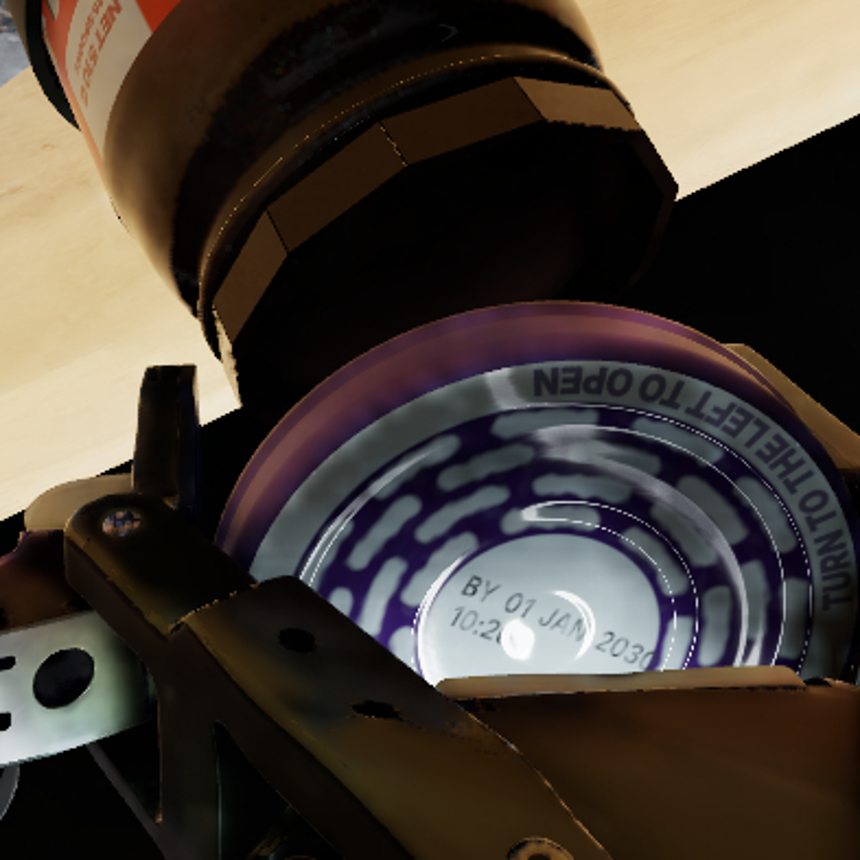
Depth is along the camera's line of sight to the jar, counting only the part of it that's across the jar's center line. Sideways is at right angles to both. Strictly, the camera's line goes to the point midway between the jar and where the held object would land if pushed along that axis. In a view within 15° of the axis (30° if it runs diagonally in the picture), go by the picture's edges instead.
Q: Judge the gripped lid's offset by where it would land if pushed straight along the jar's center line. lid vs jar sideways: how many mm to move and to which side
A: 10 mm, right
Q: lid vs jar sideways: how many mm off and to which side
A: 10 mm, left
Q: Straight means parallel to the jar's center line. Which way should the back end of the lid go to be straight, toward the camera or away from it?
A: Away from the camera, by 35°.
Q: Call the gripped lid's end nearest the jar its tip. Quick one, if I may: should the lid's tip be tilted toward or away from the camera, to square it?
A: Toward
